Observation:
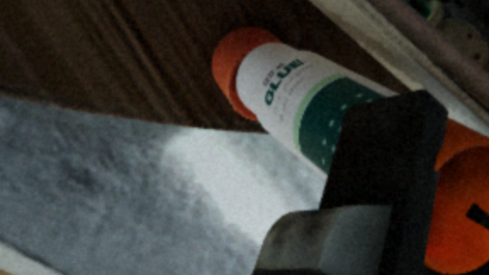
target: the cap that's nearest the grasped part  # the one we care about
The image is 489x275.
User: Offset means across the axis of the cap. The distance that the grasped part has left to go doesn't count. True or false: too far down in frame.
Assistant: False
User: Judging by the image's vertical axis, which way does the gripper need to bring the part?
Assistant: Down
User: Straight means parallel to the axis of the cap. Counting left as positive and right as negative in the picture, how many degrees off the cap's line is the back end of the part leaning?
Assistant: -4.5°
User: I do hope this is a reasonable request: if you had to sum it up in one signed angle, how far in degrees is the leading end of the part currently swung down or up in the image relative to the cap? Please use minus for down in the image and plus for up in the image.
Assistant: -4.2°
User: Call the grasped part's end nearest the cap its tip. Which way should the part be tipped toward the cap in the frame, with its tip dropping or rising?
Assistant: rising
